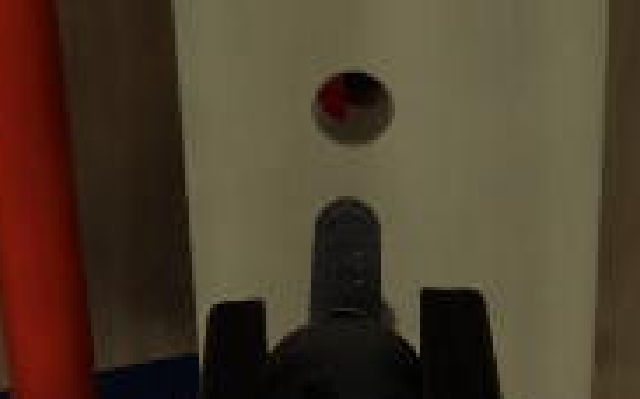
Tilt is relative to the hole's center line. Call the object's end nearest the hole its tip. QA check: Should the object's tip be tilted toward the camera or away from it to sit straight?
The tip should be tilted 3° away from the camera.
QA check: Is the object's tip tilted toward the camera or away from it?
The tip is tilted 3° toward the camera.
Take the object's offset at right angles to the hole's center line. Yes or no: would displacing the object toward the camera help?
No
